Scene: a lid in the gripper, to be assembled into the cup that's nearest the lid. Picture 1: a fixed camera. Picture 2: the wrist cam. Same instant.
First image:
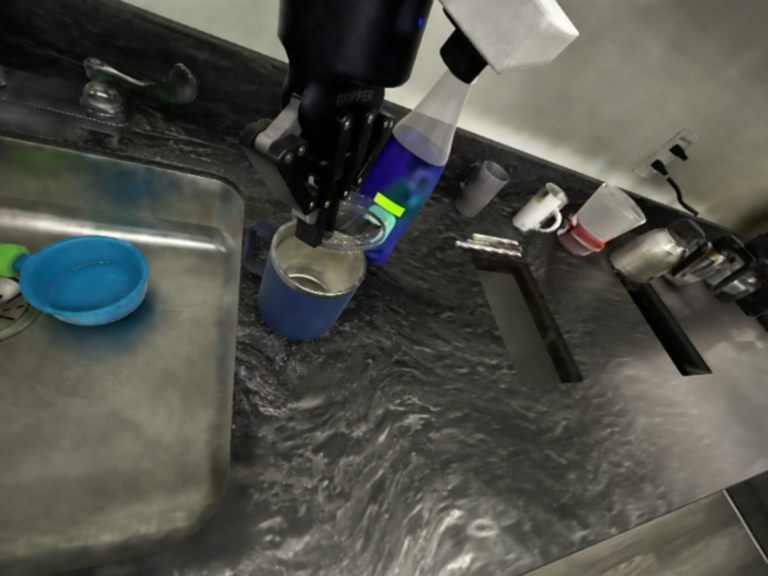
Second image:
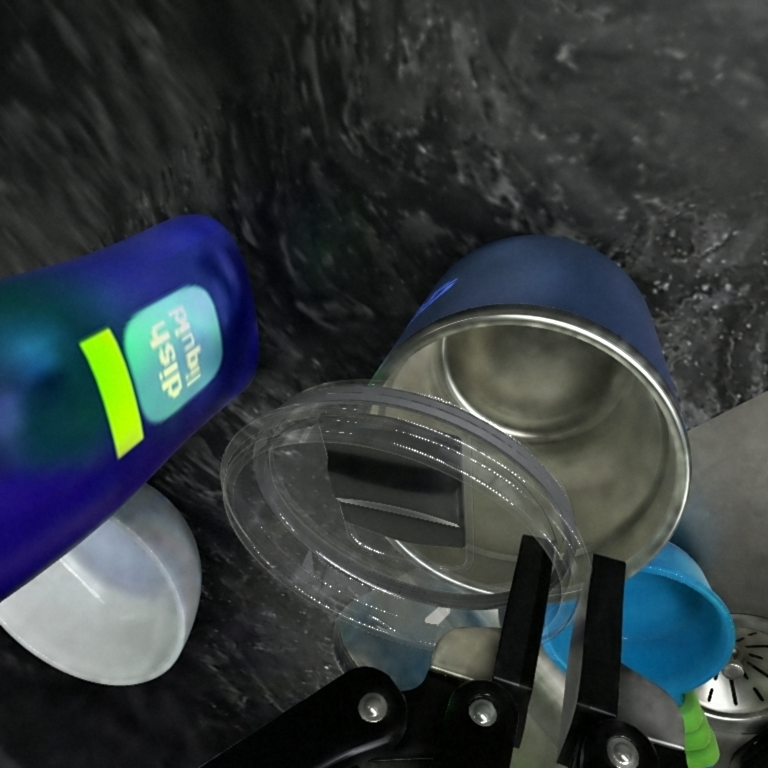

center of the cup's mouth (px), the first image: (322,253)
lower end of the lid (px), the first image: (341,229)
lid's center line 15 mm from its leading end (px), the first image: (343,214)
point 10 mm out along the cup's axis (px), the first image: (325,246)
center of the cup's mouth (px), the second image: (510,473)
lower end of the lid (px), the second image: (411,497)
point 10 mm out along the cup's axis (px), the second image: (507,493)
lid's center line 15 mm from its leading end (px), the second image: (392,547)
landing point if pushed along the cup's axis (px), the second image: (425,461)
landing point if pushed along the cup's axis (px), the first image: (335,241)
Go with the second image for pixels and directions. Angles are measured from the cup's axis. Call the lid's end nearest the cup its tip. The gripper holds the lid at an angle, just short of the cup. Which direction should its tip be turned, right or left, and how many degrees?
Left, 2 degrees
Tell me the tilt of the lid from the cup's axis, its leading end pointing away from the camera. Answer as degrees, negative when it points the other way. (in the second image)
-20
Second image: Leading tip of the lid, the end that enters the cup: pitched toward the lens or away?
Toward the lens
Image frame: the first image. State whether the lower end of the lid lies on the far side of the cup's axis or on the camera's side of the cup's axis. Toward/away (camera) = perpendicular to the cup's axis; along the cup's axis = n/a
far side
